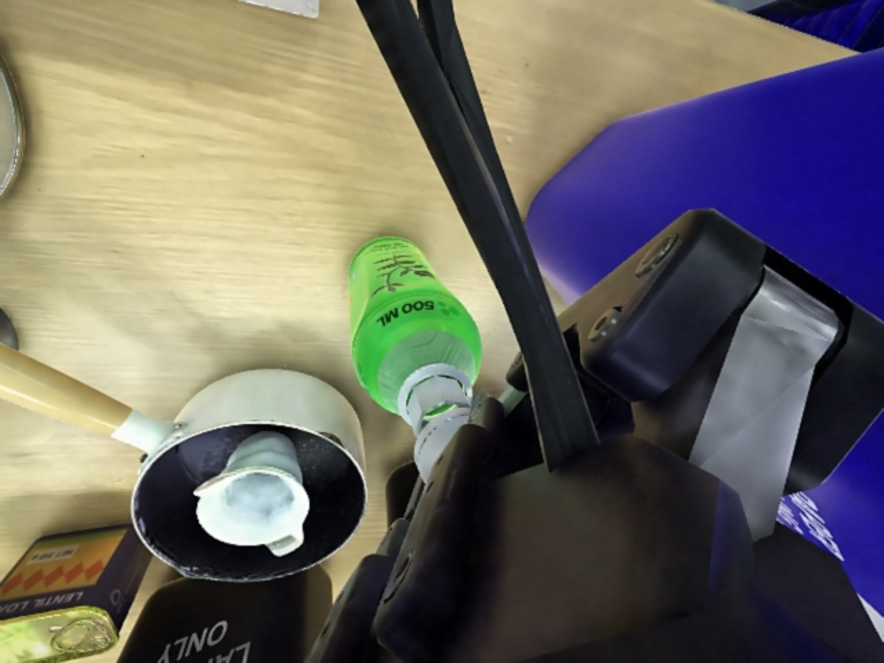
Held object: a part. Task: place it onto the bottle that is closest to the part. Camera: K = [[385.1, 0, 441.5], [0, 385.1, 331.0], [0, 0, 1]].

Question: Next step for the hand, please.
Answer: Swing the part's back end 9.4° to the left, pivoting on its leading end. Then guide it straight on.

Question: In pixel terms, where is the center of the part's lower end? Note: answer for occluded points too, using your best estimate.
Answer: (453, 444)

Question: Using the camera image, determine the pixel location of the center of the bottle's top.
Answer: (446, 427)

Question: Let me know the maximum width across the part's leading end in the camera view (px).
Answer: 84 px

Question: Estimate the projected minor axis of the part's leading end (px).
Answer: 63 px

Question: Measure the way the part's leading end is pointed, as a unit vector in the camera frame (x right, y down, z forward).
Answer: [-0.37, -0.34, 0.86]

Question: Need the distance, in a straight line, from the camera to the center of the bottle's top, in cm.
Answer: 14.7 cm

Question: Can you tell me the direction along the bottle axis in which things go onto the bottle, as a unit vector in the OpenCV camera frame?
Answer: [-0.23, -0.41, 0.88]

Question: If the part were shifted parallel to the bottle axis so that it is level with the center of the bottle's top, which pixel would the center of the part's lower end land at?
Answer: (447, 428)
